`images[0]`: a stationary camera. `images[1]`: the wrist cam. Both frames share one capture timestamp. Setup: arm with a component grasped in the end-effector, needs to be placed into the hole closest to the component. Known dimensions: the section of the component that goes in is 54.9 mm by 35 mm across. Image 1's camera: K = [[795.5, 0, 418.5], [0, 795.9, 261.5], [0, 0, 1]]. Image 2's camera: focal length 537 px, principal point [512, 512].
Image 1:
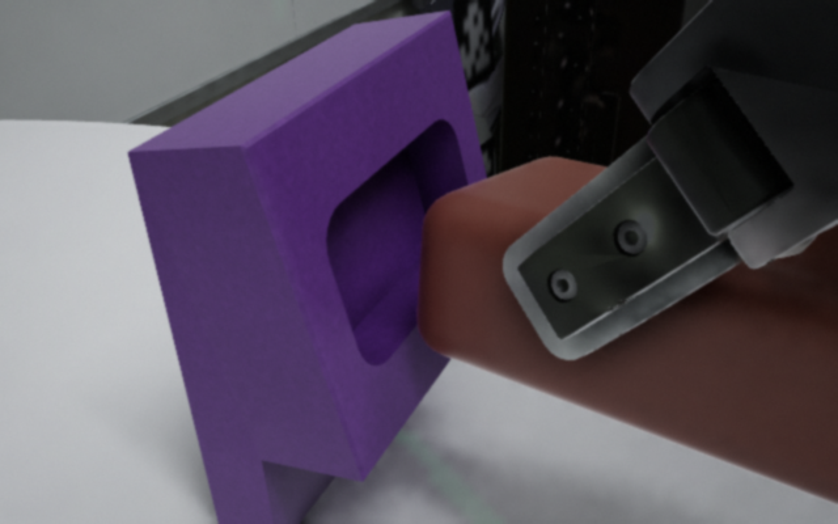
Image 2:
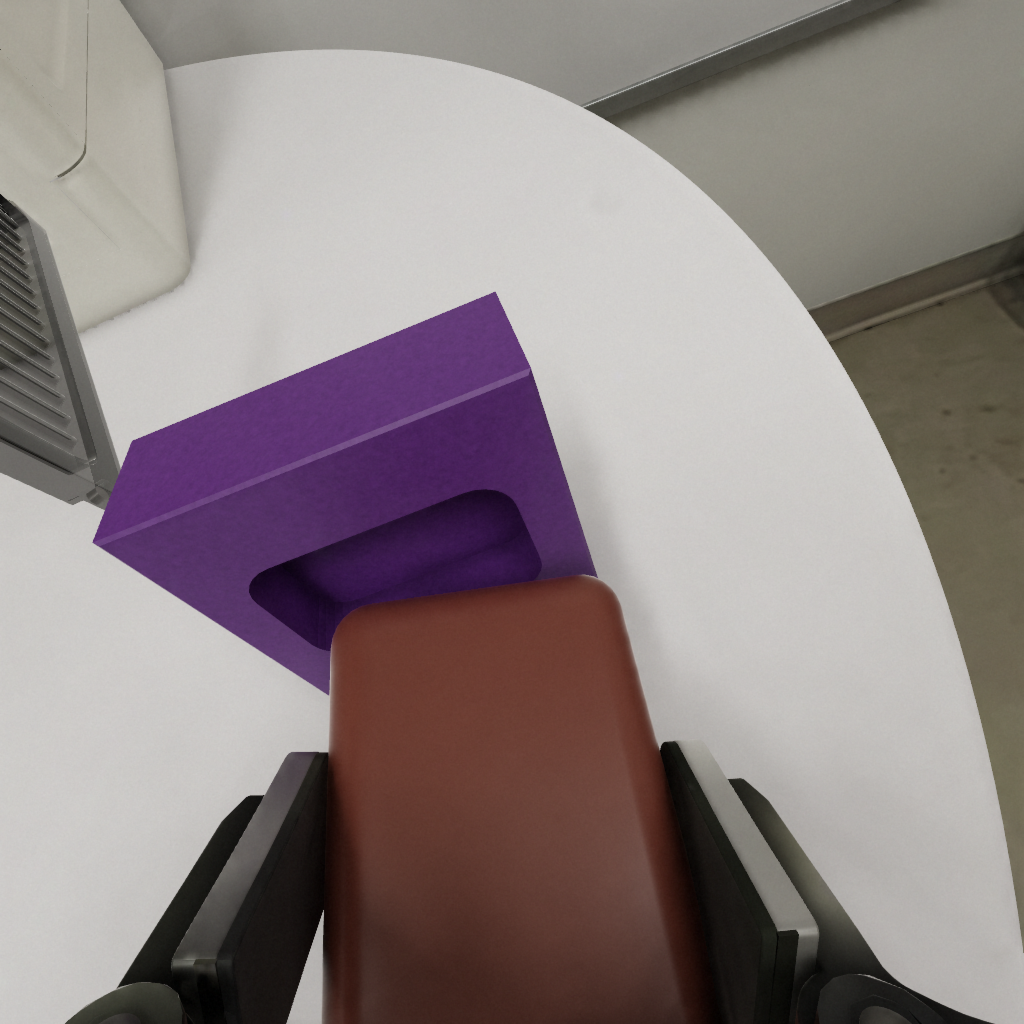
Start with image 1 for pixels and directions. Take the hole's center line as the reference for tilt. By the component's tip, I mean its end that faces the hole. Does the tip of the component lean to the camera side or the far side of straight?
It leans to the far side, by 2°.

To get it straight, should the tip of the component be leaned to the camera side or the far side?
Lean it 2° to the camera side.

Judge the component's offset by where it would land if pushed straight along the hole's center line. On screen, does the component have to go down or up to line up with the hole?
Up

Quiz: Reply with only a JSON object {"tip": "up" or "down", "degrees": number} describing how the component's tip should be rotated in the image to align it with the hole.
{"tip": "down", "degrees": 13}

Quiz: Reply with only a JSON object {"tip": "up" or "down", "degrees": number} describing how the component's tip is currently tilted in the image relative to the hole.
{"tip": "up", "degrees": 13}

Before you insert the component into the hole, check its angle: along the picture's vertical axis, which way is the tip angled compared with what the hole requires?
Up

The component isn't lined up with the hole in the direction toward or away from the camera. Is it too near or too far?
Too far

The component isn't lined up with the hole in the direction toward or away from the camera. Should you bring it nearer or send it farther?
Nearer

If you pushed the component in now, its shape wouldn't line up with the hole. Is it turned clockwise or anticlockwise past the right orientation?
It's turned clockwise past it.
